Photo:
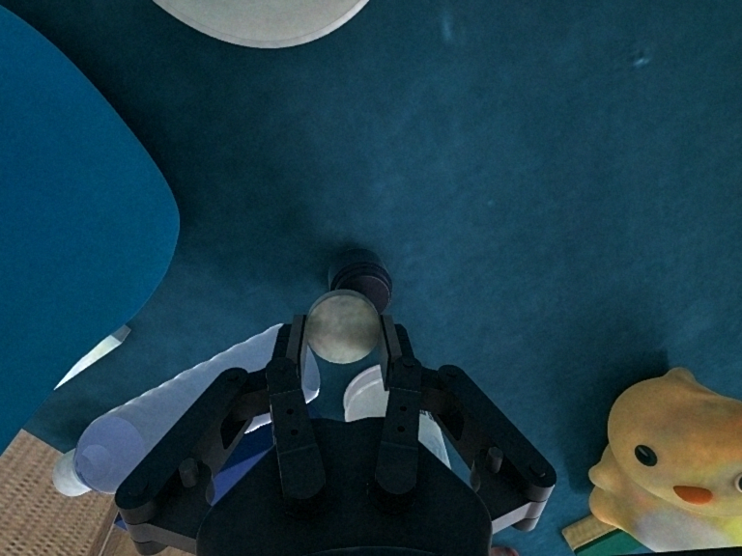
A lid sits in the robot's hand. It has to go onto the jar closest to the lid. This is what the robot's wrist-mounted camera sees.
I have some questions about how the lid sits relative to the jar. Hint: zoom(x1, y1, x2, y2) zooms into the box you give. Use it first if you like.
zoom(250, 240, 420, 410)
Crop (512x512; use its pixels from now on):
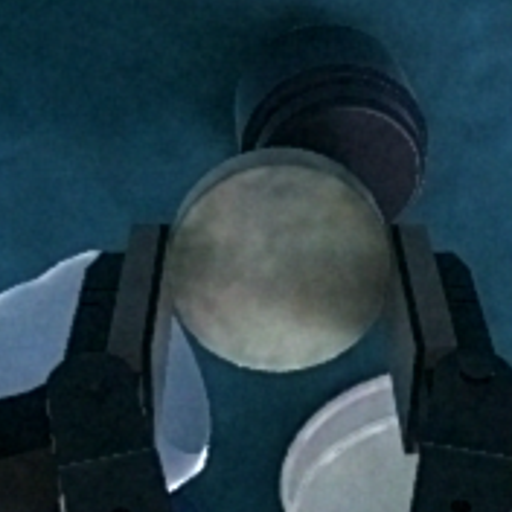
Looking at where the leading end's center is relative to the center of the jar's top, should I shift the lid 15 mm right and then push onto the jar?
Not yet. Swing the lid's tail end 12 degrees farther from the camera, pivoting on its leading end. Then make that move, and slide it straight on.
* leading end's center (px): (279, 248)
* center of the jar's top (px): (343, 177)
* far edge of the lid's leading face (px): (301, 343)
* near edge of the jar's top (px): (328, 104)
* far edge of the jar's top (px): (357, 246)
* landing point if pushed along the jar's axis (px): (270, 195)
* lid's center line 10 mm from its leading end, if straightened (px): (284, 280)
